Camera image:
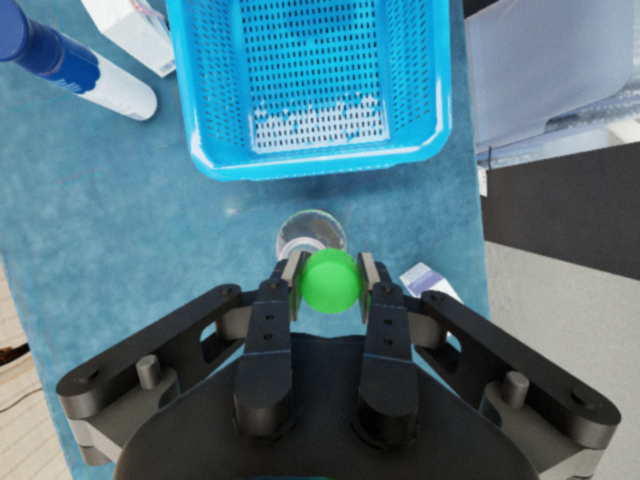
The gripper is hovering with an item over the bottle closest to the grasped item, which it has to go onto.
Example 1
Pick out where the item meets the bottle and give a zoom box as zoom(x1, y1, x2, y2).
zoom(240, 170, 410, 340)
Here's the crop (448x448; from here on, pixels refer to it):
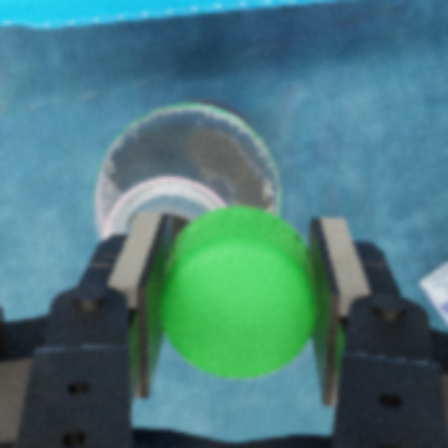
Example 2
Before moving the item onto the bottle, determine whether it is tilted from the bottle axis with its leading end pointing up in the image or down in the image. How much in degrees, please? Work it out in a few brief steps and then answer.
Leading end at (239, 274)
10 mm back along its center line: (238, 297)
If it were straight, that would be at (239, 288)
The difference has a component of 9.5 px down in the image
At about 4.98 px/mm, that's 9.5 / 4.98 = 1.9 mm
Its back end leans asin(1.9 / 10) = 11° that way, so its leading end points up in the image
Answer: 11 deg up
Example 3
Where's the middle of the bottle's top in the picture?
(164, 261)
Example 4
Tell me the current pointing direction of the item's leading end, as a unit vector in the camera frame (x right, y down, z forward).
[0.06, -0.33, 0.94]
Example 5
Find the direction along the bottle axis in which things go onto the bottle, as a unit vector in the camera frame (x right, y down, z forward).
[0.03, -0.14, 0.99]
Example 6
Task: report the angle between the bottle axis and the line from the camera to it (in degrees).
15
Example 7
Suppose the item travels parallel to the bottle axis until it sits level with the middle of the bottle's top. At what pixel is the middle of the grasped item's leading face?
(238, 261)
